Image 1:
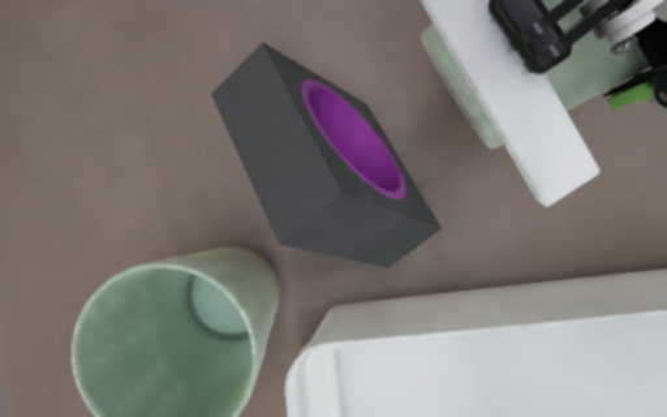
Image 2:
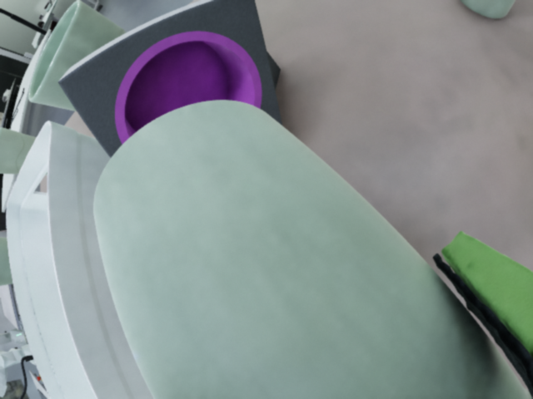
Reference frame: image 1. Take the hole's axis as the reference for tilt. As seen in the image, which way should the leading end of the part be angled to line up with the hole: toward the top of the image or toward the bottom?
bottom
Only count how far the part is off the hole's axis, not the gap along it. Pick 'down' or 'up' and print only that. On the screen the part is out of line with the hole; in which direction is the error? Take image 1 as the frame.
down
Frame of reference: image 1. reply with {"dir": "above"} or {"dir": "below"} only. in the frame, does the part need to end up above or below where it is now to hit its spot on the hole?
{"dir": "above"}
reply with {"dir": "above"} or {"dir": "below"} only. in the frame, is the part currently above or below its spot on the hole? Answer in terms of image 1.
{"dir": "below"}
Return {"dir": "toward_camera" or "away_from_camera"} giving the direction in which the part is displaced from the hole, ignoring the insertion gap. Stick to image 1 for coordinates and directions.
{"dir": "toward_camera"}
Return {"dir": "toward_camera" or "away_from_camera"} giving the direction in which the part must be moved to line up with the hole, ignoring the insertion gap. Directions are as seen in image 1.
{"dir": "away_from_camera"}
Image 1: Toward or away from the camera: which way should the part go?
Away from the camera
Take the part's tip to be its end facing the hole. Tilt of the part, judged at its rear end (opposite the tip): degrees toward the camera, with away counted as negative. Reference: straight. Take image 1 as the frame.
-12°
